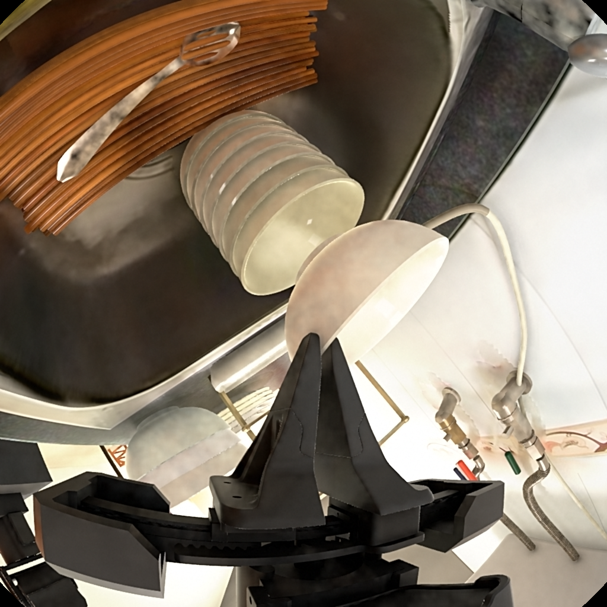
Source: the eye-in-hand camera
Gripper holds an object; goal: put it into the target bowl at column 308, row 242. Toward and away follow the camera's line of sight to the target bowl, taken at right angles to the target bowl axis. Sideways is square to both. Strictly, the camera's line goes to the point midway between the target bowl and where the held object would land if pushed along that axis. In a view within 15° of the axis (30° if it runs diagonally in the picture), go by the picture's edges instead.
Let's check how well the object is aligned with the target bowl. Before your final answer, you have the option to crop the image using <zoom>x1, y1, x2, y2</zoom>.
<zoom>100, 90, 410, 400</zoom>
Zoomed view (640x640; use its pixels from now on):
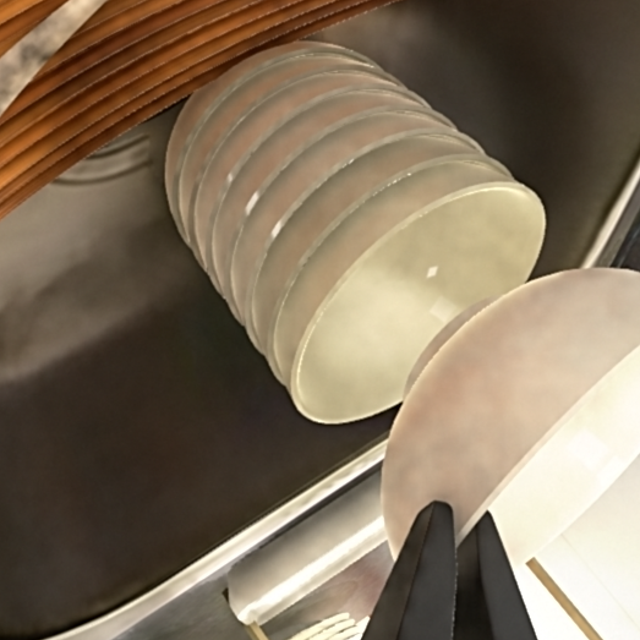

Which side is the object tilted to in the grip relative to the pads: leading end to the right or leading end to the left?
Left

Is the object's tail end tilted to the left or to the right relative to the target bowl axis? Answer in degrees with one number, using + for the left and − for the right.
-4

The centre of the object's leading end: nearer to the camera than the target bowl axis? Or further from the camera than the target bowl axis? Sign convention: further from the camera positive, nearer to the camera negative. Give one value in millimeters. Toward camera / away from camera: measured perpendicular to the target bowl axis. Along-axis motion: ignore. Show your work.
Leading end at (466, 360), target bowl at (429, 315)
Gap along the axis ≈ 30.7 mm
Pushed straight in, it lands at (405, 295)
Its miss has a component of 30.6 px nearer to the camera
Scale that way ≈ 1.29 px/mm
Offset = 30.6 / 1.29 = 23.7 mm
Answer: -23.7

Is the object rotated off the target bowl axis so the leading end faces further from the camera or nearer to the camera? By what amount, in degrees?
Further, 6°

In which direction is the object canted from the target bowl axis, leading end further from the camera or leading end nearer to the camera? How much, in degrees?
Further, 6°
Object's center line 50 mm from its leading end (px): (583, 473)
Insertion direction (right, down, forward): [-0.61, -0.74, 0.28]
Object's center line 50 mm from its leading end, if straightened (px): (576, 483)
